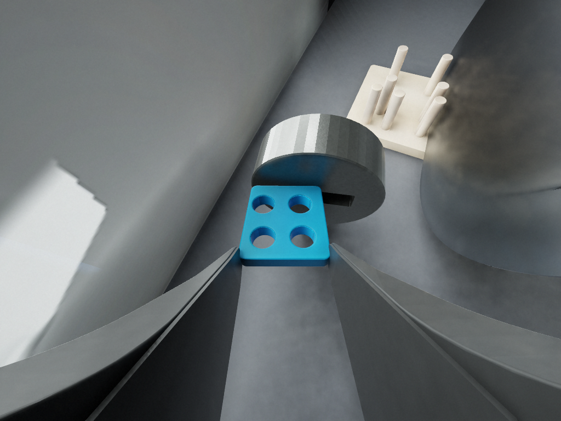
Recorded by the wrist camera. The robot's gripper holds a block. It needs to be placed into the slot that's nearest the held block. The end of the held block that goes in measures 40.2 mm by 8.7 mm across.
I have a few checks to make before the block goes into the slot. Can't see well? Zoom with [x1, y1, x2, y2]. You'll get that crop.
[170, 100, 400, 330]
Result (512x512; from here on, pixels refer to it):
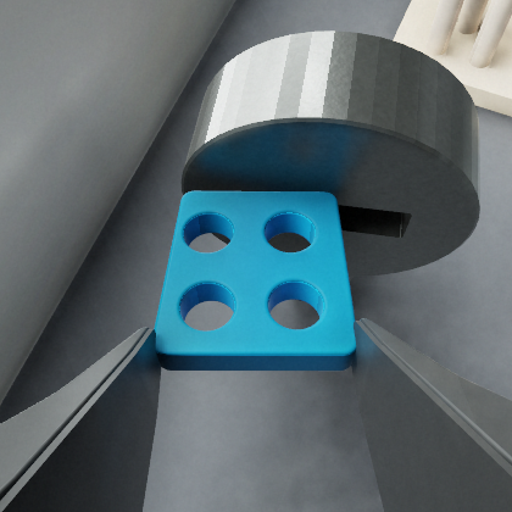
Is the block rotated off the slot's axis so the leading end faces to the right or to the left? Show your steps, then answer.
Leading end at (257, 200)
30 mm back along its center line: (257, 301)
If it were straight, that would be at (235, 309)
The difference has a component of 21.0 px to the right
At about 4.36 px/mm, that's 21.0 / 4.36 = 4.8 mm
Its rear end leans asin(4.8 / 30) = 9° that way, so its leading end points to the left
Answer: left
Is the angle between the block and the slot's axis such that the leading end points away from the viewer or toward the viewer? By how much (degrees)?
away, 10°
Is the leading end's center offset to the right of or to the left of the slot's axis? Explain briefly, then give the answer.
Leading end at (257, 200), slot at (322, 215)
Gap along the axis ≈ 2.9 mm
Pushed straight in, it lands at (259, 191)
Its miss has a component of 66.0 px to the left
Scale that way ≈ 3.79 px/mm
Offset = 66.0 / 3.79 = 17.4 mm
Answer: left
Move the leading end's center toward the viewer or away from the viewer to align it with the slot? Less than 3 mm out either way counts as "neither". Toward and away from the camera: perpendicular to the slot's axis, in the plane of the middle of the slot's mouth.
away
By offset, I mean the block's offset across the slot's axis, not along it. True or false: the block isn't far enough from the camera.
True
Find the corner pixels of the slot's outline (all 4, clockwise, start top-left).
(239, 192), (412, 213), (402, 238), (242, 217)
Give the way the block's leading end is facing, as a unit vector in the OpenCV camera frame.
[0.02, -0.81, 0.59]
